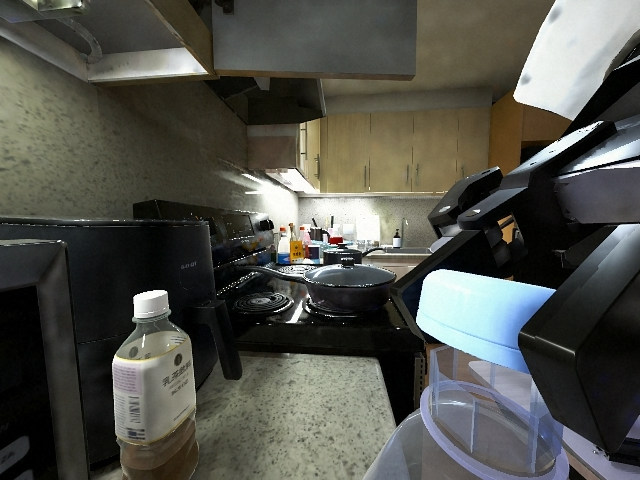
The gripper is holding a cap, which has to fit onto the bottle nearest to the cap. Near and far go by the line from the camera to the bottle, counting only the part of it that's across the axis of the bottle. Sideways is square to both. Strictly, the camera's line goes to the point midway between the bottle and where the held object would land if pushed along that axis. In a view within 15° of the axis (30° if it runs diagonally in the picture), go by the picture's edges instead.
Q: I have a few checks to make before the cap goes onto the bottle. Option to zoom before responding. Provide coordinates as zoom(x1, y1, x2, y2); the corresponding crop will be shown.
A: zoom(350, 200, 630, 480)
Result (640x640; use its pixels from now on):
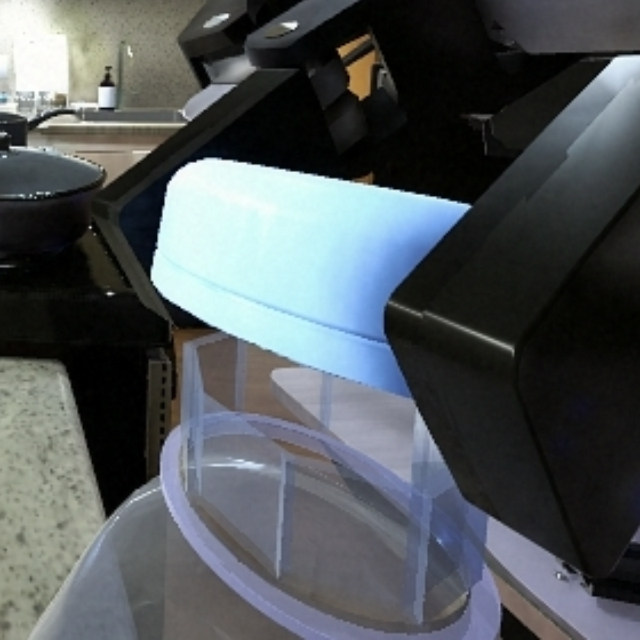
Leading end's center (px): [305, 324]
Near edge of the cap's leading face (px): [306, 367]
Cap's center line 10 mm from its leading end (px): [319, 235]
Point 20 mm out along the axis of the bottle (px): [321, 217]
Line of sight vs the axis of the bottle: 61°
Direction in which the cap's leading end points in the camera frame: [-0.18, 0.98, -0.03]
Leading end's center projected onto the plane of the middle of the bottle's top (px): [302, 387]
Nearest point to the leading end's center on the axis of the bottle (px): [315, 327]
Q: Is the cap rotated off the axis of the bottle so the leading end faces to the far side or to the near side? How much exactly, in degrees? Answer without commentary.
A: 12° to the near side
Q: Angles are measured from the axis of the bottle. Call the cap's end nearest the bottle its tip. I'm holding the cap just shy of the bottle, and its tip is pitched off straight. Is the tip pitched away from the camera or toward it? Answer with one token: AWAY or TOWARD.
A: TOWARD
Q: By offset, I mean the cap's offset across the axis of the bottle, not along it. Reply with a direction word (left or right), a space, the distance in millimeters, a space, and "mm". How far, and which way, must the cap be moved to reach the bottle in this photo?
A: right 1 mm
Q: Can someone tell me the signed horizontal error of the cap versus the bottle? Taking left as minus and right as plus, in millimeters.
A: -1 mm
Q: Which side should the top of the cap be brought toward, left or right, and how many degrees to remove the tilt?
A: Left, 5°
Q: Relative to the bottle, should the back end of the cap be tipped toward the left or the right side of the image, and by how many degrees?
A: Toward the left side, 5 degrees
